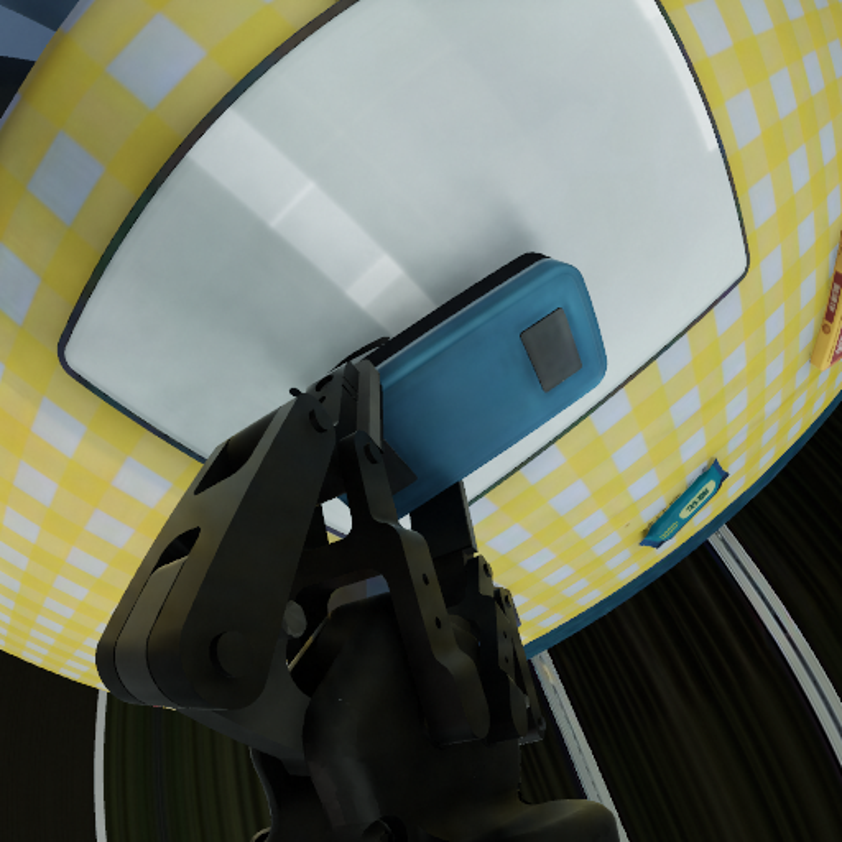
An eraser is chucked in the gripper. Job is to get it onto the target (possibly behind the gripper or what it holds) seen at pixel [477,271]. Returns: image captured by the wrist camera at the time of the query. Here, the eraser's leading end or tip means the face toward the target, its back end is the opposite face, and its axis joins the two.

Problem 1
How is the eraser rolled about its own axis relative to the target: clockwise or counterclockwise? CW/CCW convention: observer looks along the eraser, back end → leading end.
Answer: clockwise
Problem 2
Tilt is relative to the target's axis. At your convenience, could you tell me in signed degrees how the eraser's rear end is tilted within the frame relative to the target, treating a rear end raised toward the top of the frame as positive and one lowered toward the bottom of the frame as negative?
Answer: +4°
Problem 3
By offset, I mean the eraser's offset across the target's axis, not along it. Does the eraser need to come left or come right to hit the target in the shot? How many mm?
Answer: Right, 19.1 mm
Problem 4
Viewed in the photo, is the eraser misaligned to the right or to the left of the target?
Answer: Left
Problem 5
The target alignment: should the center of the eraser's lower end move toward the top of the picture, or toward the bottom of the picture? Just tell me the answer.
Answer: up
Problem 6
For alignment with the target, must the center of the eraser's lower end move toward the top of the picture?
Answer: yes
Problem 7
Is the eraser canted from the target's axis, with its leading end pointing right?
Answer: no
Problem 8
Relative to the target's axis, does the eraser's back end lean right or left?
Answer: right
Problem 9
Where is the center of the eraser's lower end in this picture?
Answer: [447, 378]
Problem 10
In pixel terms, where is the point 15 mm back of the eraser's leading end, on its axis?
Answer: [462, 398]
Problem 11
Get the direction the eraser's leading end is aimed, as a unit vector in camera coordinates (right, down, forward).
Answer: [-0.29, -0.53, 0.79]
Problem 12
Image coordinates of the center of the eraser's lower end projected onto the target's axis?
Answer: [502, 291]
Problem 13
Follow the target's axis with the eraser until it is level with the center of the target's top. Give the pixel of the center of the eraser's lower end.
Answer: [430, 349]
